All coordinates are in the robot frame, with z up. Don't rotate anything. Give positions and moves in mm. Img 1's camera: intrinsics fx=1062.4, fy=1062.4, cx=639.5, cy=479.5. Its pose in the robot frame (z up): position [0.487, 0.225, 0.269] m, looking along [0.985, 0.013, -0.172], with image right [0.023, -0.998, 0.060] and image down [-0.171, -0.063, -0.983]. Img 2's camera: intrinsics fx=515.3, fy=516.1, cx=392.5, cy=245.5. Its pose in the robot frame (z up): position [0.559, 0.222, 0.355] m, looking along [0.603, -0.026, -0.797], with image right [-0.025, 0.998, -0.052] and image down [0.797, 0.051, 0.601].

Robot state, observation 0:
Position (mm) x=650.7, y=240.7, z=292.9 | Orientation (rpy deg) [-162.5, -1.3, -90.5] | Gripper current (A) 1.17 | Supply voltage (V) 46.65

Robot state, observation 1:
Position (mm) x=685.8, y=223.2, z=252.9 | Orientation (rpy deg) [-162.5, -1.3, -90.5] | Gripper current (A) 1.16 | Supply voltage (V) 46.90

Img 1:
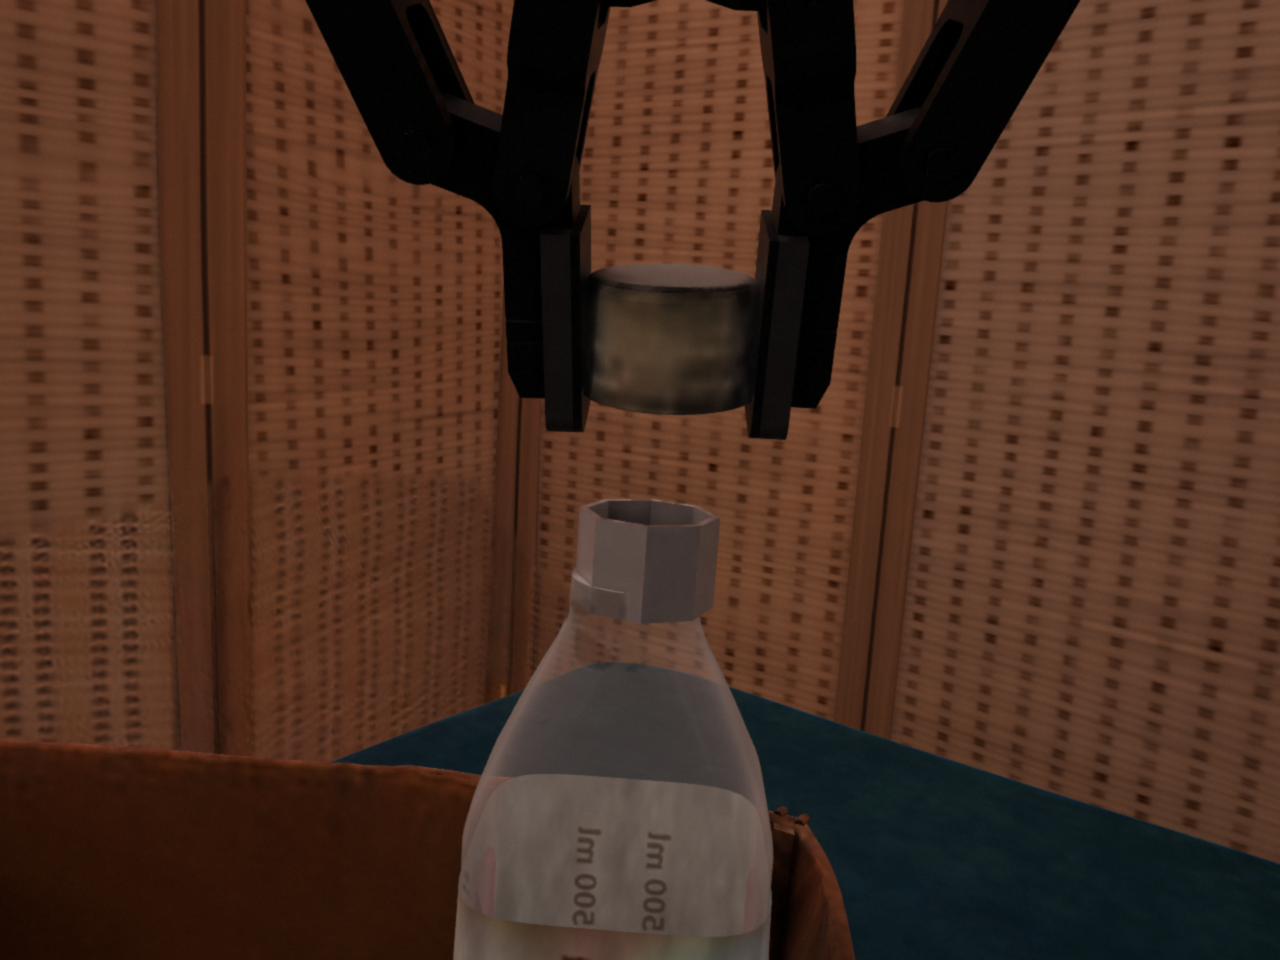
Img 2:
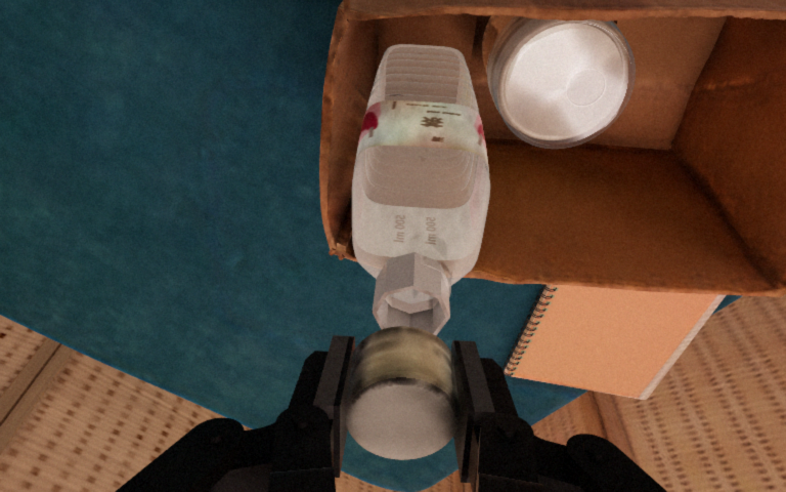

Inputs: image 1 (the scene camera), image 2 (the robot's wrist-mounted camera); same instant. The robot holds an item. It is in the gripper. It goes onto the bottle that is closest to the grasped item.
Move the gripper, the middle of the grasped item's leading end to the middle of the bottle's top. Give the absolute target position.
x=685.1, y=225.3, z=230.0
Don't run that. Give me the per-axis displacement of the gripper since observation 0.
x=35.1, y=-17.5, z=-40.0
